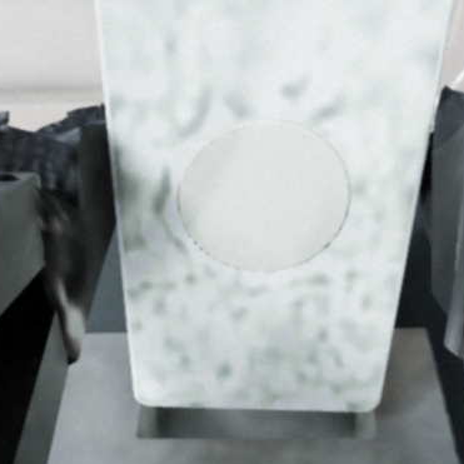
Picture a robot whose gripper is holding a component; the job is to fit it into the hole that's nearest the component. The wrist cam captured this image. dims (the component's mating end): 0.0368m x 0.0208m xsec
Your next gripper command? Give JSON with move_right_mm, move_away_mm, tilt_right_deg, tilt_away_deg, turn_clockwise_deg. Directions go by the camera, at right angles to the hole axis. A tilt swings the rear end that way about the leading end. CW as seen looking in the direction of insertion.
{"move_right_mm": -0.3, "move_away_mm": -0.2, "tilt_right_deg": -1, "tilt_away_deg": 1, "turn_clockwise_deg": -2}
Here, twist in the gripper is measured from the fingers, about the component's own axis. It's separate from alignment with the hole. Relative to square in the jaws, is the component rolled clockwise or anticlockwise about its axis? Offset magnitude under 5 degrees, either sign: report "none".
none
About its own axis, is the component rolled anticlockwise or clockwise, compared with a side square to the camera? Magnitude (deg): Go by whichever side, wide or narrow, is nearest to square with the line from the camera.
0 degrees
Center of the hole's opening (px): [254, 391]
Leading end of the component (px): [256, 364]
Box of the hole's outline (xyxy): [135, 347, 378, 438]
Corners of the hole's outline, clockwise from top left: [147, 350], [363, 347], [378, 438], [135, 438]
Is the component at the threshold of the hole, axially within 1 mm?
No
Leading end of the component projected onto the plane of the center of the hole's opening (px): [256, 390]
